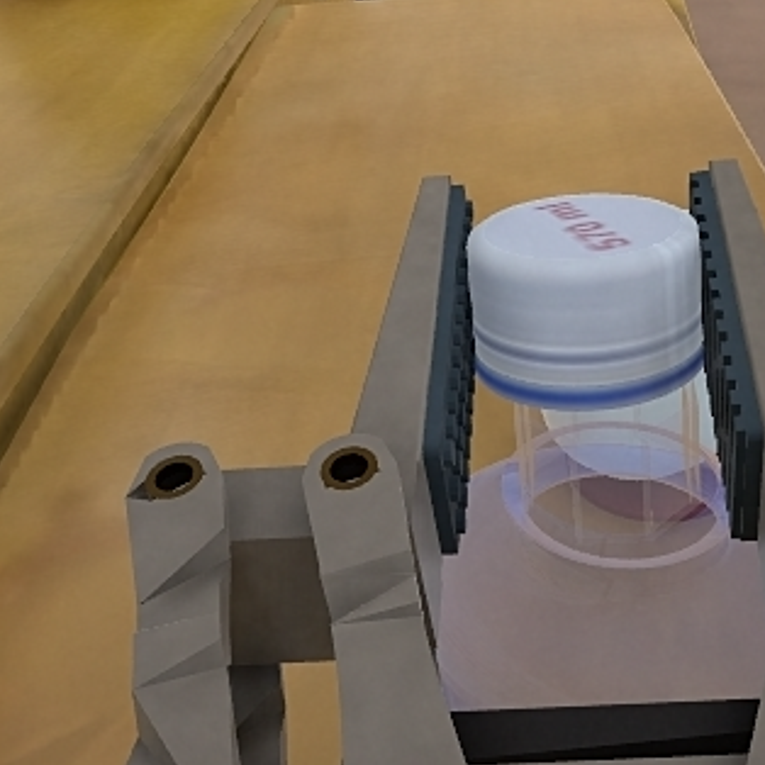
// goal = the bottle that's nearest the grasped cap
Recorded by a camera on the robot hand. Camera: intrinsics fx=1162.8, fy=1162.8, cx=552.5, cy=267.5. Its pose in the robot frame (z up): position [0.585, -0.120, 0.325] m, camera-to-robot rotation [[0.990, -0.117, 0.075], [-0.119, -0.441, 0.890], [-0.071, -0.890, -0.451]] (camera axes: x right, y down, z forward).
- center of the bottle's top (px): [603, 390]
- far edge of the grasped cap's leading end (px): [587, 314]
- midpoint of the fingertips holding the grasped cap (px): [582, 229]
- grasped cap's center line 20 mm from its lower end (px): [582, 230]
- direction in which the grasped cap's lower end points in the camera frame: [0.07, 0.94, 0.35]
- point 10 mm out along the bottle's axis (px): [599, 330]
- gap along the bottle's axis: 3.7 mm
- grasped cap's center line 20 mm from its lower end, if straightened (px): [581, 236]
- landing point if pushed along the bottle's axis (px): [591, 380]
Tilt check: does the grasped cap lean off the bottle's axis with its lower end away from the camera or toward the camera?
toward
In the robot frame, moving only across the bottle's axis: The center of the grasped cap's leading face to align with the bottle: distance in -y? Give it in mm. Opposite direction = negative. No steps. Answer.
3.1
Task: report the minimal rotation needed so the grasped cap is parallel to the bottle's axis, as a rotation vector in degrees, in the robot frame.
[6, -1, 0]
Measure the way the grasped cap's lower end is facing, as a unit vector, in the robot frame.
[-0.02, -0.11, -0.99]
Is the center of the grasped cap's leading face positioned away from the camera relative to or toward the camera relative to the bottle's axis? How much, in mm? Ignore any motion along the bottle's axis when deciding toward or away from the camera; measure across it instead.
away, 2.9 mm
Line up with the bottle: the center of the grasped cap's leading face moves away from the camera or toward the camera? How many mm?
toward, 2.9 mm
